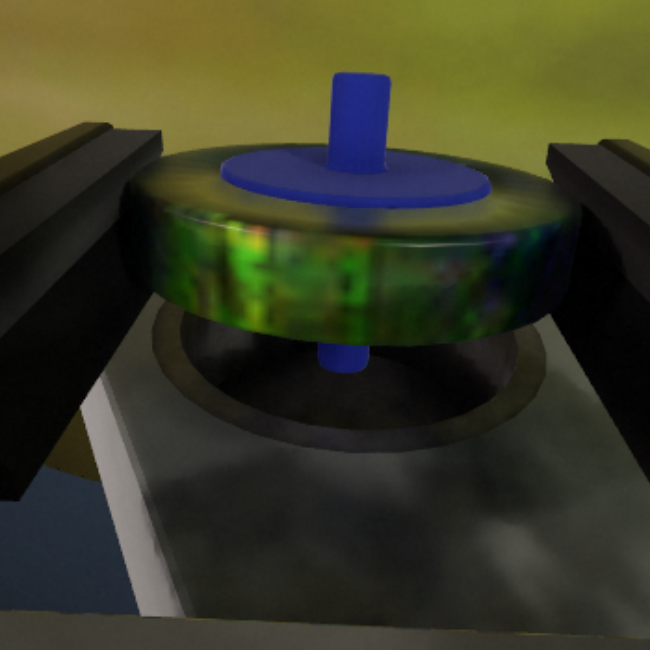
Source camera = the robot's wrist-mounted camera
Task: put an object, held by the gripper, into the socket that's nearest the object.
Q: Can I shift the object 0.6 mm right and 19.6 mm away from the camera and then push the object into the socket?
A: No. Swing the object's back end 6.0° towards the camera, pivoting on its leading end. Then make that move, and push it straight in.

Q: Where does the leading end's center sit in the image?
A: [342, 363]

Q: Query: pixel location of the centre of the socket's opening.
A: [349, 322]

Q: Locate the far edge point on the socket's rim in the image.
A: [354, 255]

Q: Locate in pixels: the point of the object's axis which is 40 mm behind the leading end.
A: [360, 98]

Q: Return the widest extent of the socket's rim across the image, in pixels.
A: 338 px

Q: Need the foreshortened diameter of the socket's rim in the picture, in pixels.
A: 172 px

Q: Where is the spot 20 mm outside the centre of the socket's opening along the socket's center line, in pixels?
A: [357, 222]

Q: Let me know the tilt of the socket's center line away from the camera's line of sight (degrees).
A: 60.2°

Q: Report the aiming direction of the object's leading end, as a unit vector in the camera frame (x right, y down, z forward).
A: [-0.05, 0.94, 0.34]

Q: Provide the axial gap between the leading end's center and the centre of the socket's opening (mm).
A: 3.9 mm

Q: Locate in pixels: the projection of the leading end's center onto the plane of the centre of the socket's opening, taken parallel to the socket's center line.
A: [341, 383]
